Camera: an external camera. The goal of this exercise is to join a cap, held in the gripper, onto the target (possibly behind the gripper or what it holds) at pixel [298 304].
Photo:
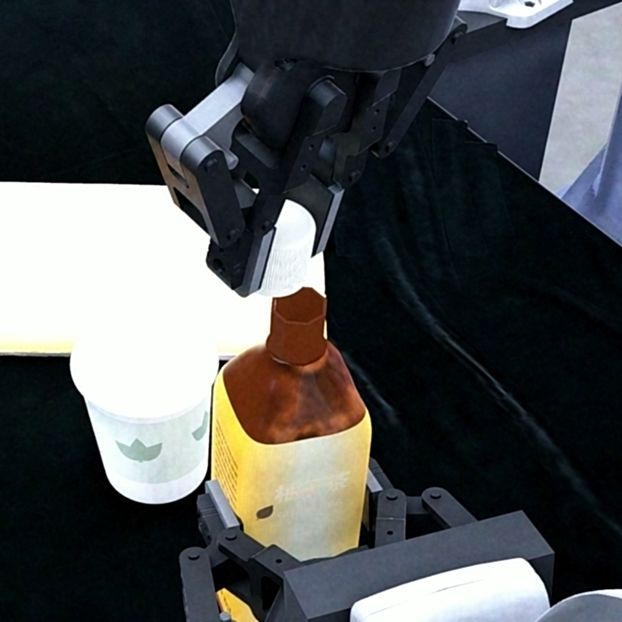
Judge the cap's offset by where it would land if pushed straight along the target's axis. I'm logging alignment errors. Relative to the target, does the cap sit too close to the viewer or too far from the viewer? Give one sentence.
It sits too close to the viewer.
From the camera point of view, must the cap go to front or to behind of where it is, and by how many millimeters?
To behind, 3.0 mm
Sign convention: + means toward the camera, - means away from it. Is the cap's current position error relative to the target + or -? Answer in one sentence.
The error is +.
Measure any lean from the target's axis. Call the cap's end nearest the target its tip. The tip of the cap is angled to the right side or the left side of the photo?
It is angled to the left side.
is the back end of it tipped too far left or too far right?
right
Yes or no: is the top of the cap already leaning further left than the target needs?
no
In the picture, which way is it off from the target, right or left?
left
